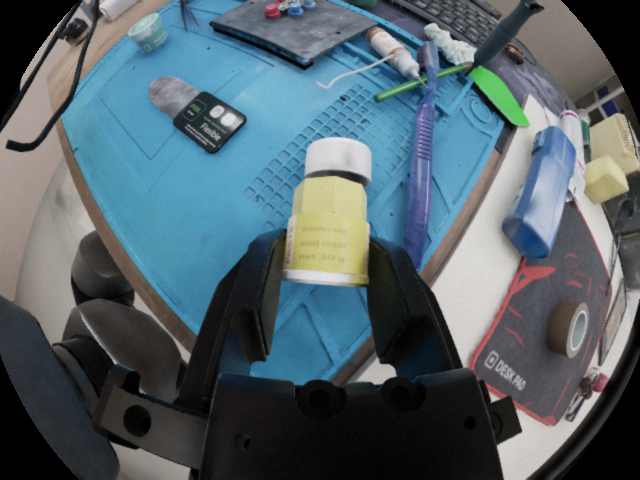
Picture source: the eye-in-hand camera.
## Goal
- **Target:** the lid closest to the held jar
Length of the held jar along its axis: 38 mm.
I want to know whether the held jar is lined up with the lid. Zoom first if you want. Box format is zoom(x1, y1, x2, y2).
zoom(200, 60, 480, 340)
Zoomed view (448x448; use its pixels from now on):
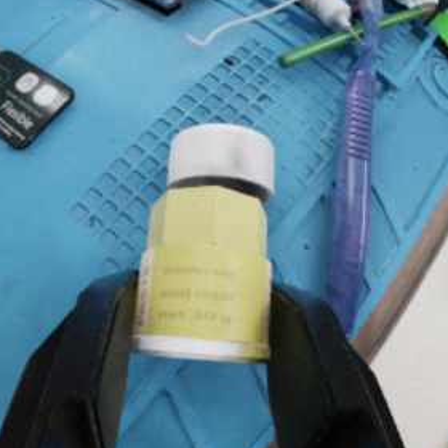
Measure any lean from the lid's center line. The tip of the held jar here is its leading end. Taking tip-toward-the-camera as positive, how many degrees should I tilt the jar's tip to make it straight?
7 degrees
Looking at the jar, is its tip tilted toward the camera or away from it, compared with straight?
away
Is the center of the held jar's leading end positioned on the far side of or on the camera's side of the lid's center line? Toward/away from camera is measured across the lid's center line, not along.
Camera's side
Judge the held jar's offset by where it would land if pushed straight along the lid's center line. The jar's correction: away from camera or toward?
Away from the camera.
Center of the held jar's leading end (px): (209, 211)
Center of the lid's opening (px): (219, 195)
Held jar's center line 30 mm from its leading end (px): (201, 326)
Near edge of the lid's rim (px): (221, 176)
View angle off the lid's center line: 71 deg
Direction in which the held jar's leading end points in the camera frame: [0.08, -0.98, 0.19]
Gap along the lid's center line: 11.6 mm
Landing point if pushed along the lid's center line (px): (212, 170)
